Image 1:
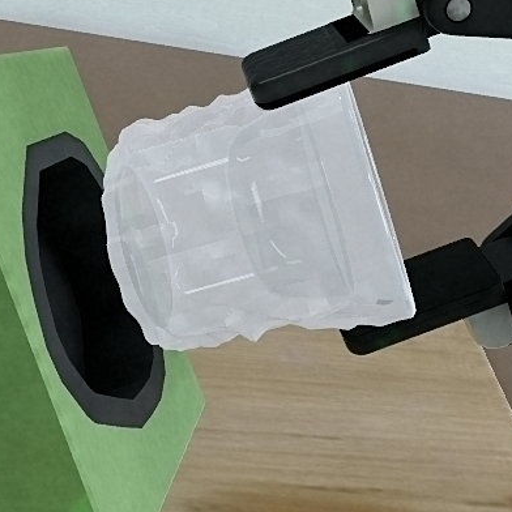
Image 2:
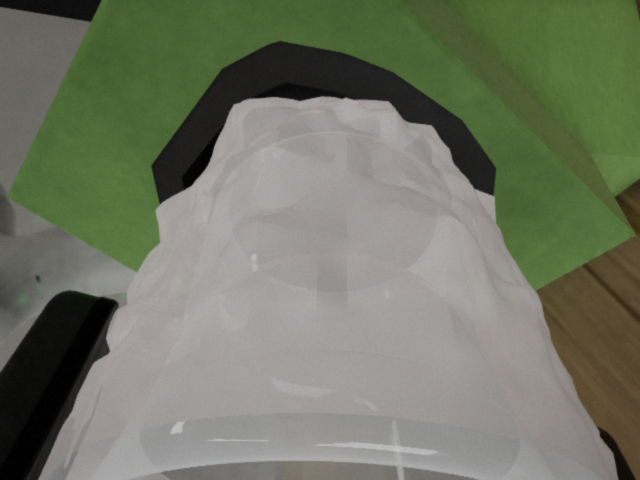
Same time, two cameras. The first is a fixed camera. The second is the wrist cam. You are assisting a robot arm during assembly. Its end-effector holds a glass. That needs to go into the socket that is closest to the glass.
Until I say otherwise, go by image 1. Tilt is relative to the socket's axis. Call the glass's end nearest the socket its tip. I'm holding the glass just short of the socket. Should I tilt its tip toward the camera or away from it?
Away from the camera.
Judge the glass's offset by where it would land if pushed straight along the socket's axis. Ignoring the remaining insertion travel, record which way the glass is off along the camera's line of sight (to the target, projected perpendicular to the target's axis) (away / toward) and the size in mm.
Away, 7.8 mm
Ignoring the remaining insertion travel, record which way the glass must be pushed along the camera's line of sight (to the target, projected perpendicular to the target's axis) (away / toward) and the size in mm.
Toward, 7.8 mm
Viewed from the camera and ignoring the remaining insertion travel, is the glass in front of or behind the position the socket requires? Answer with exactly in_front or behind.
behind
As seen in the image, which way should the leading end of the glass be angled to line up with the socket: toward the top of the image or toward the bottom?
bottom
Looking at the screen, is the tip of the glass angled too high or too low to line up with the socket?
Too high
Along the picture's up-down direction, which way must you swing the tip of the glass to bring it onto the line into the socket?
Downward
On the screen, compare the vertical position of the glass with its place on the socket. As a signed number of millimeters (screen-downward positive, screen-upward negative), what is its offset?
-4.5 mm
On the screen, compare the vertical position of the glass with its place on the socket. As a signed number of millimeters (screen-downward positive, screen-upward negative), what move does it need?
+4.5 mm
